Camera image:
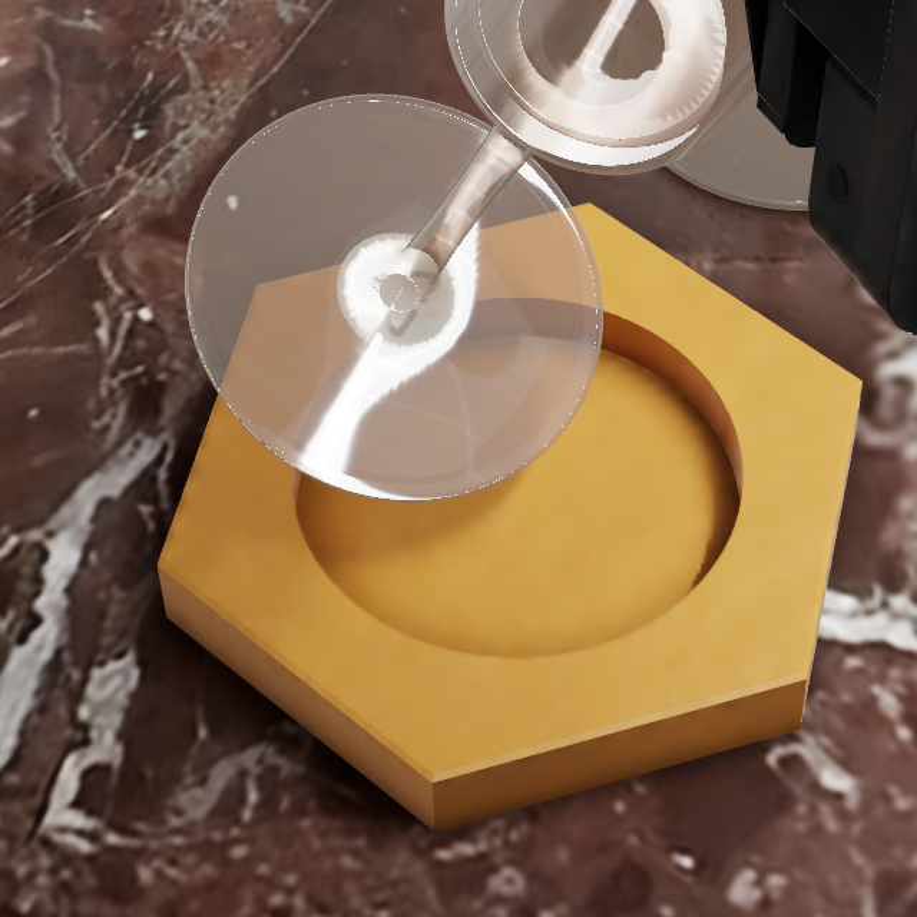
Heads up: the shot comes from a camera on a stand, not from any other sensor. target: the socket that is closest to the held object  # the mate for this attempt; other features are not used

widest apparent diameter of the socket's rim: 452 px
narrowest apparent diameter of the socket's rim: 359 px
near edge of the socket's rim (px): (527, 657)
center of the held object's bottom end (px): (396, 296)
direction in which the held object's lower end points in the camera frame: [-0.27, 0.28, 0.92]
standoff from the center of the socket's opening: 19.7 mm
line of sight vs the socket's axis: 37°
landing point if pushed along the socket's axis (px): (401, 372)
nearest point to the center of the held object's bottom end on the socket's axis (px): (515, 394)
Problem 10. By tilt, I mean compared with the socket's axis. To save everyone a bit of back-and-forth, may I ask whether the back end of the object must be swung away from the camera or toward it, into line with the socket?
Away
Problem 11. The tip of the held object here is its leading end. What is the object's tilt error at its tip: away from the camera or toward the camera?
The tip is off by 21° away from the camera.
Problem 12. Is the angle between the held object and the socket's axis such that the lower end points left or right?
left
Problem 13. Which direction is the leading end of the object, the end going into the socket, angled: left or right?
left
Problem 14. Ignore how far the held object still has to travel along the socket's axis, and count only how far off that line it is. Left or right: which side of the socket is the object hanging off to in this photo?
left
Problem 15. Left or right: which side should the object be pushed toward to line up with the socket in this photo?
right
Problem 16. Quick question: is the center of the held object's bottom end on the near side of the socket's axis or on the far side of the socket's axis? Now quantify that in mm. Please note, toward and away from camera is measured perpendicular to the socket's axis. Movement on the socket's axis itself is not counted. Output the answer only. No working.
21.5 mm to the far side
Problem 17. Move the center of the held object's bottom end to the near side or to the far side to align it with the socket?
near side
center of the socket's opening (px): (516, 469)
